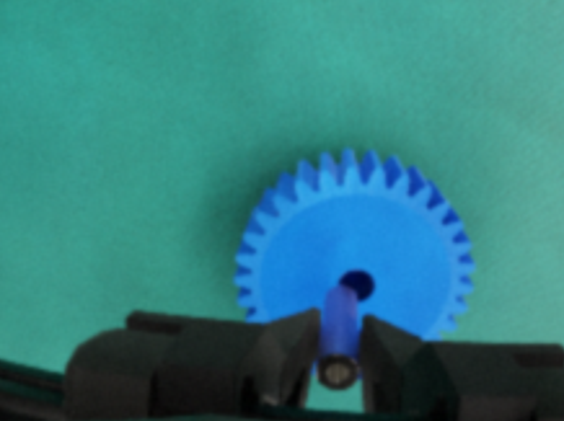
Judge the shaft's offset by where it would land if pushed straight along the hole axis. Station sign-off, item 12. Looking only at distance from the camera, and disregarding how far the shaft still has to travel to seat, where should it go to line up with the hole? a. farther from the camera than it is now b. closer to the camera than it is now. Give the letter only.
a
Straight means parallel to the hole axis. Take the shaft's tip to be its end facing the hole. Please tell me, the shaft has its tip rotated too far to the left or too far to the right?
Too far to the right.
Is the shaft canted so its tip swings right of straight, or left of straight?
Right
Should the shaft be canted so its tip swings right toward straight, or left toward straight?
Left
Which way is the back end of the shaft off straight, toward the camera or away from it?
Toward the camera, by 8°.
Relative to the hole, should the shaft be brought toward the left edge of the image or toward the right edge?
It should be brought toward the right edge.
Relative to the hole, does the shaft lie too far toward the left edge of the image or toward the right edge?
It lies too far toward the left edge.
